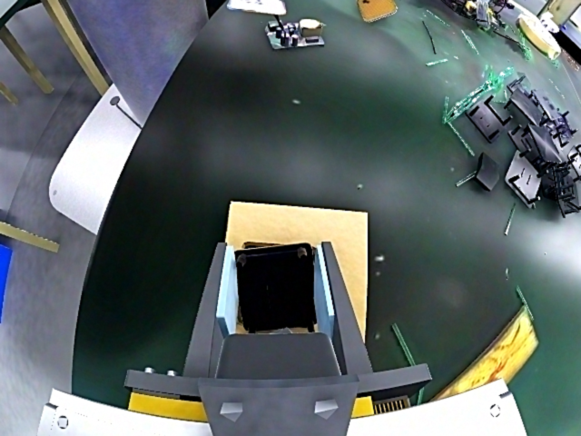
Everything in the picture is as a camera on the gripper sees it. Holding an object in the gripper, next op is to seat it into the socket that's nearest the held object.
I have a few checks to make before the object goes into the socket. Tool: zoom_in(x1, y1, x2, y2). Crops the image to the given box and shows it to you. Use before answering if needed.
zoom_in(190, 210, 340, 360)
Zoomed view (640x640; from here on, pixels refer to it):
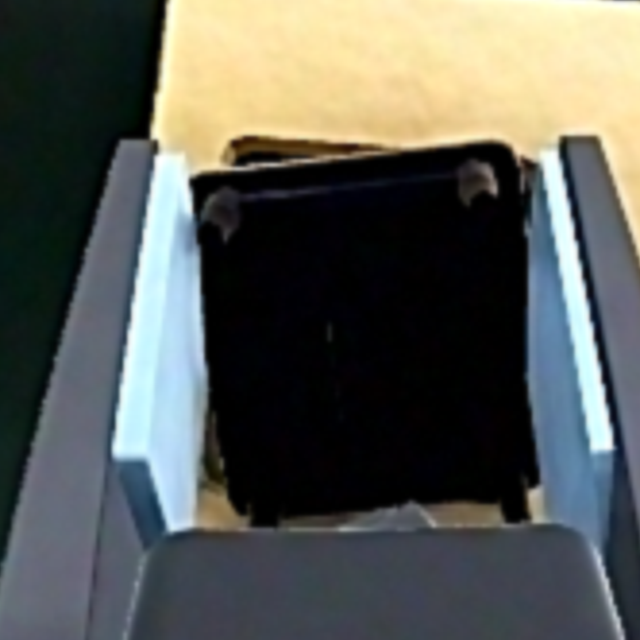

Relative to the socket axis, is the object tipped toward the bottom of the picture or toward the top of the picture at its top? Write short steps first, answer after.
Bottom at (368, 335)
10 mm back along its center line: (367, 363)
If it were straight, that would be at (369, 331)
The difference has a component of 31.8 px toward the bottom of the picture
At about 8.98 px/mm, that's 31.8 / 8.98 = 3.5 mm
Its top leans asin(3.5 / 10) = 20° that way, so its bottom points toward the top of the picture
Answer: down

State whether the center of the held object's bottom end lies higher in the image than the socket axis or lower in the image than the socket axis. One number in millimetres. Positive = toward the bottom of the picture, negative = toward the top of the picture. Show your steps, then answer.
Bottom at (368, 335), socket at (370, 324)
Gap along the axis ≈ 10.6 mm
Pushed straight in, it lands at (367, 338)
Its miss has a component of 14.1 px toward the bottom of the picture
Scale that way ≈ 7.79 px/mm
Offset = 14.1 / 7.79 = 1.8 mm
Answer: 1.8

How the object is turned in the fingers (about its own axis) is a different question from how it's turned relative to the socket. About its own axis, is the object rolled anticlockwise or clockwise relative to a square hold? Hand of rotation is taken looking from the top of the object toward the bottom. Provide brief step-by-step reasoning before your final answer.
Across its bottom, its midline runs from (203, 350) to (534, 316)
Square in the fingers, that would run from (202, 335) to (535, 331)
So it's rolled about 6° anticlockwise
Answer: anticlockwise

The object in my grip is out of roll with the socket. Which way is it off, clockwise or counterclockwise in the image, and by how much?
Counterclockwise, by 11°.

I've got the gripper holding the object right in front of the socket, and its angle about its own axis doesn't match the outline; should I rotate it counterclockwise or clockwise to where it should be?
Rotate it 11° clockwise.

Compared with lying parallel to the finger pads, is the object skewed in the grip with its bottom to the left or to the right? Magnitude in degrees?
right, 1°
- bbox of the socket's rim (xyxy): [190, 131, 544, 516]
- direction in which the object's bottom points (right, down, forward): [-0.04, -0.07, 1.00]
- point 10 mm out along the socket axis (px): (371, 320)
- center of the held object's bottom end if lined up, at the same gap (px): (371, 320)
